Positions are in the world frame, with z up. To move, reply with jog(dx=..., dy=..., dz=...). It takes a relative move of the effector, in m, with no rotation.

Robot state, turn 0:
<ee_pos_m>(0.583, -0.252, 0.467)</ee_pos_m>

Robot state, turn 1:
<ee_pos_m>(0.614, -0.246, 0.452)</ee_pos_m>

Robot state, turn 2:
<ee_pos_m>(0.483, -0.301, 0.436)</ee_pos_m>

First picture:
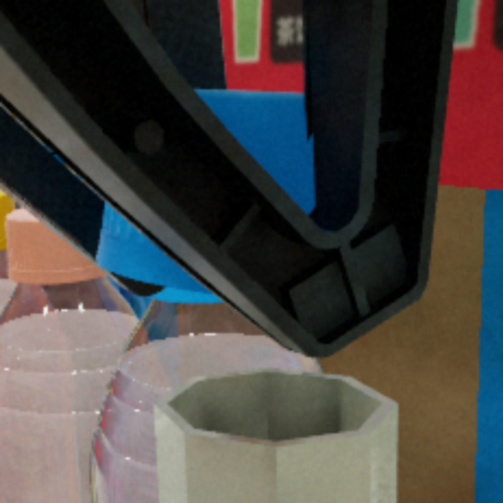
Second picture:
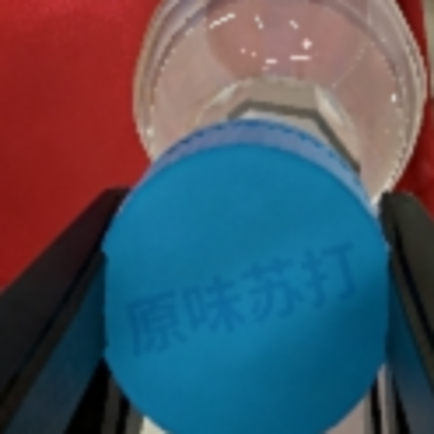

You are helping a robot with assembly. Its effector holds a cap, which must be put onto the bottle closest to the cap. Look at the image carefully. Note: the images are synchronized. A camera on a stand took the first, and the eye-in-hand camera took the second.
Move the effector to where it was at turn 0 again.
jog(dx=0.100, dy=0.049, dz=0.031)
